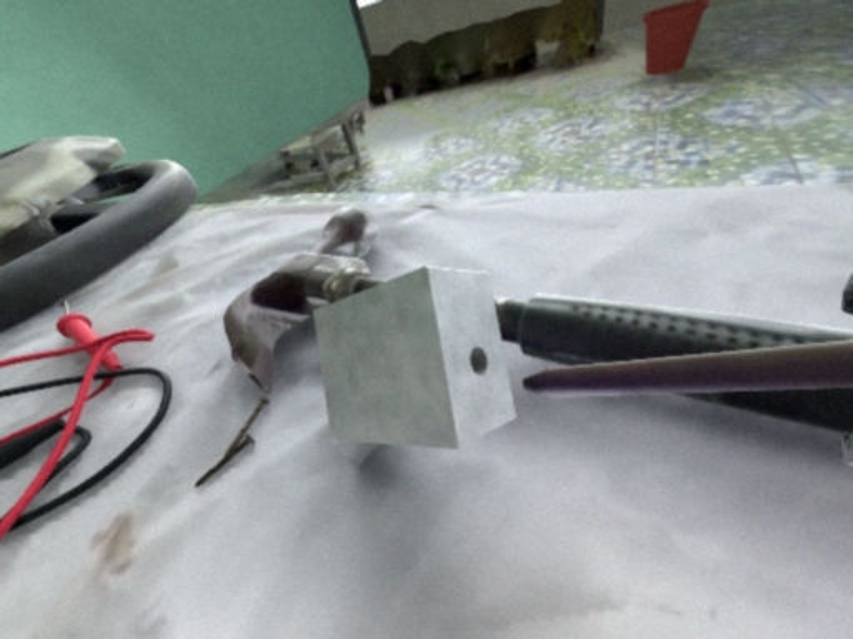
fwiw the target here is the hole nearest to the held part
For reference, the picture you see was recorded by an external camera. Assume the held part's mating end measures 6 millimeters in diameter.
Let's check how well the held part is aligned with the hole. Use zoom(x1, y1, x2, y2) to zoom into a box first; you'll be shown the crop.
zoom(420, 200, 670, 450)
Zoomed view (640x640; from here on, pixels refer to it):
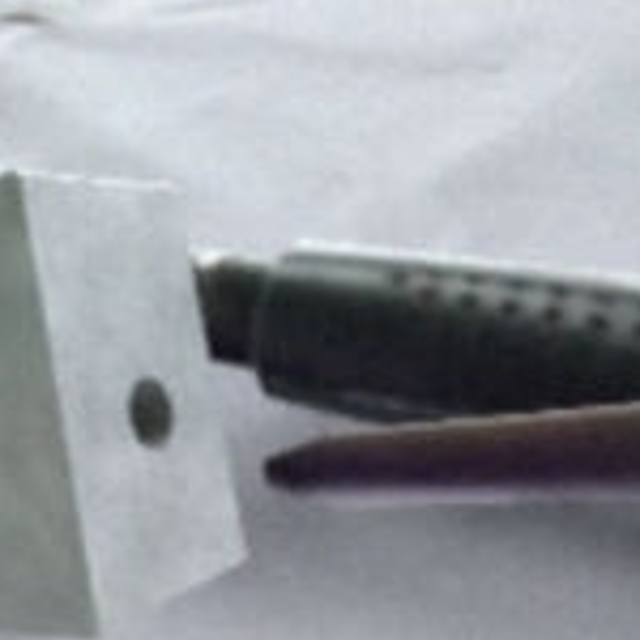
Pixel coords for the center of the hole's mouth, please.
(151, 413)
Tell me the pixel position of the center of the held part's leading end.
(272, 473)
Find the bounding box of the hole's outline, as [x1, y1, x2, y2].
[129, 376, 172, 450]
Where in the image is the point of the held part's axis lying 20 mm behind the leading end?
(529, 457)
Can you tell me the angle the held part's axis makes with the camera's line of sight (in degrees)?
61°
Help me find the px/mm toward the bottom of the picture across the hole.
11.3
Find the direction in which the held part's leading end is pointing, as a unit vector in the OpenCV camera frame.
[-0.72, 0.18, 0.67]
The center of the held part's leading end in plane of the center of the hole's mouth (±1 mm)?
No
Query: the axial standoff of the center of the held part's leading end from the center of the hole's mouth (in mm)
8.7 mm
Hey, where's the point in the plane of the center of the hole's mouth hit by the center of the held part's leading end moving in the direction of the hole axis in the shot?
(186, 479)
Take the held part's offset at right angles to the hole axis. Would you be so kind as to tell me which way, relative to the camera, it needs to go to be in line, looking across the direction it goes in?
Toward the camera
